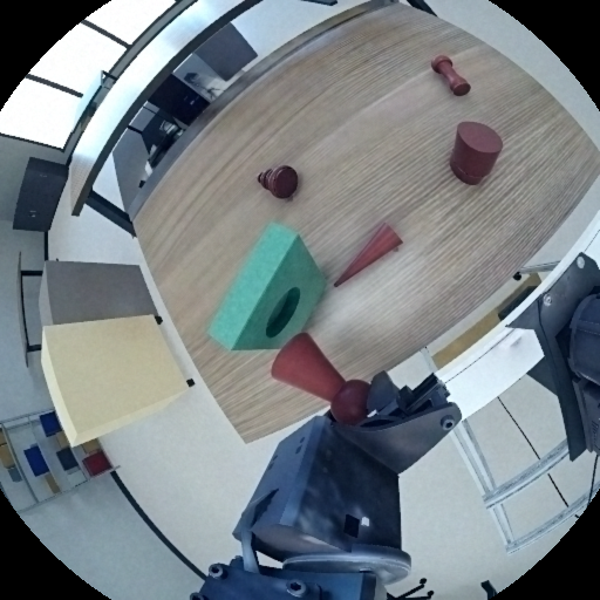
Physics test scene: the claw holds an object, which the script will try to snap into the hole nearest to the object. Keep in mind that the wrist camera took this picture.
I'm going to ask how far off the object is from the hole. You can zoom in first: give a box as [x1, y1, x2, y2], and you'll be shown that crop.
[180, 220, 410, 450]
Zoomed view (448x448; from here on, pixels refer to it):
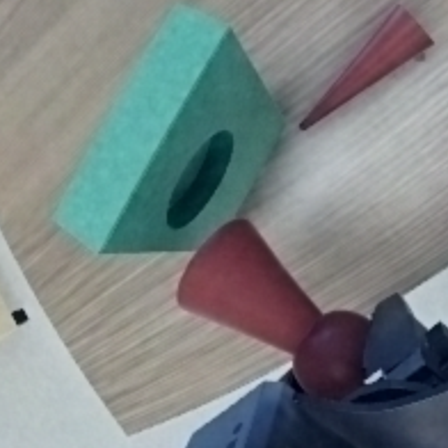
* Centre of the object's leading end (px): (212, 261)
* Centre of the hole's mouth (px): (201, 180)
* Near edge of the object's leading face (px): (191, 253)
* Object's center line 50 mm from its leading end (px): (331, 347)
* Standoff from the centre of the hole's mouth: 17.7 mm
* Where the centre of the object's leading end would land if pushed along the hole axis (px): (171, 235)
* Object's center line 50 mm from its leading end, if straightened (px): (337, 337)
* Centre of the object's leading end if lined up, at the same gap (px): (244, 206)

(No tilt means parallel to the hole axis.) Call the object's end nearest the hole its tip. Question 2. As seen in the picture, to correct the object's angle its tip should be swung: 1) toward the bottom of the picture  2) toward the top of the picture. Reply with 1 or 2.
1

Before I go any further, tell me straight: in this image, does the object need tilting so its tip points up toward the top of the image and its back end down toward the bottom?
No

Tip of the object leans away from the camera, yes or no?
Yes
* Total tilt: 8°
